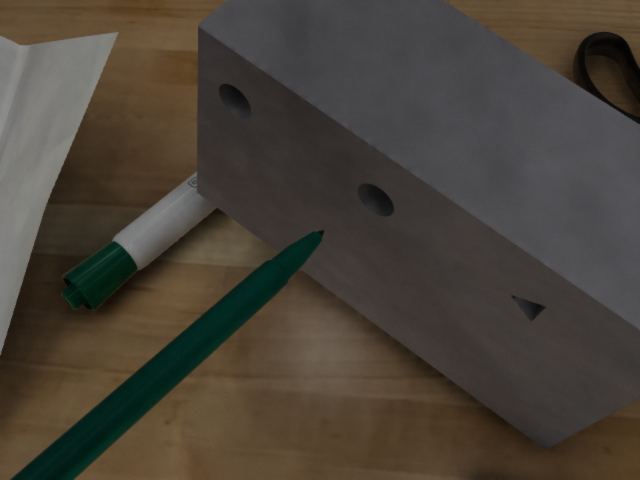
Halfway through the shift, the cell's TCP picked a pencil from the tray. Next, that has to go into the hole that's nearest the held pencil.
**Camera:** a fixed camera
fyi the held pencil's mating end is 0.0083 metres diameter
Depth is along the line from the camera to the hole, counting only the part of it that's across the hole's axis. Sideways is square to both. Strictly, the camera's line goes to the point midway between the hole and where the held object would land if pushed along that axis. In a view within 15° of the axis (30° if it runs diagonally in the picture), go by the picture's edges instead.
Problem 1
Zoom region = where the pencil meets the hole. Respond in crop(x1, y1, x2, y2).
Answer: crop(210, 130, 420, 340)
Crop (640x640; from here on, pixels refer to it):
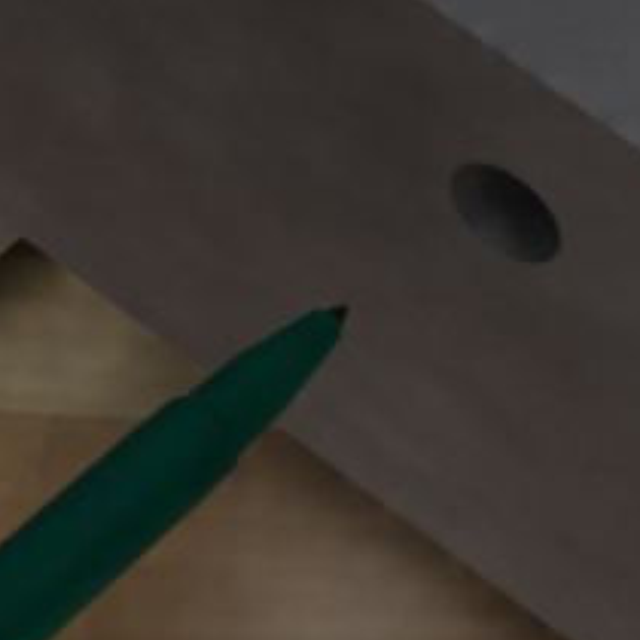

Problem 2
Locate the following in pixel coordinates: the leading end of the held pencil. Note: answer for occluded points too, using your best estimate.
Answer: (346, 306)

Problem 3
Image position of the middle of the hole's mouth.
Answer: (505, 213)

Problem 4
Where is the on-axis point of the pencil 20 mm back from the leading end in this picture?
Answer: (211, 426)

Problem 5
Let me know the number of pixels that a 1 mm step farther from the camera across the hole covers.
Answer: 5.8

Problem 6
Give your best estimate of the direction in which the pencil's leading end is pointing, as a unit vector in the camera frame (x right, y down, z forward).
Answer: [0.58, -0.52, 0.63]

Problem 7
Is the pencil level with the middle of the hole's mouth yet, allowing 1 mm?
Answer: no

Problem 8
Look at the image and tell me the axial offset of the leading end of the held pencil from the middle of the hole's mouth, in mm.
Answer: 17.4

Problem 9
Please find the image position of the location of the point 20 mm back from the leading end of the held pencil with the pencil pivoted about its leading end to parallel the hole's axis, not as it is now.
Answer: (211, 460)

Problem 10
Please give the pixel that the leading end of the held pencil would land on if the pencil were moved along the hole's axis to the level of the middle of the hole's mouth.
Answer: (455, 183)

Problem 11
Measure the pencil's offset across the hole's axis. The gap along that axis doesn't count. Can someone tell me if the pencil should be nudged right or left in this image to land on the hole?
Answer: It should be nudged right.

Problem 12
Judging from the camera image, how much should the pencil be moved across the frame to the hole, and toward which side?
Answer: 5.4 mm toward the right

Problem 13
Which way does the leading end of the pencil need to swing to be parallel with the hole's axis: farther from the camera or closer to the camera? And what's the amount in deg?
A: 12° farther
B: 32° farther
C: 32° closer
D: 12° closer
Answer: D

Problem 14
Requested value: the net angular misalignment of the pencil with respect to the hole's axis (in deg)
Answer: 13
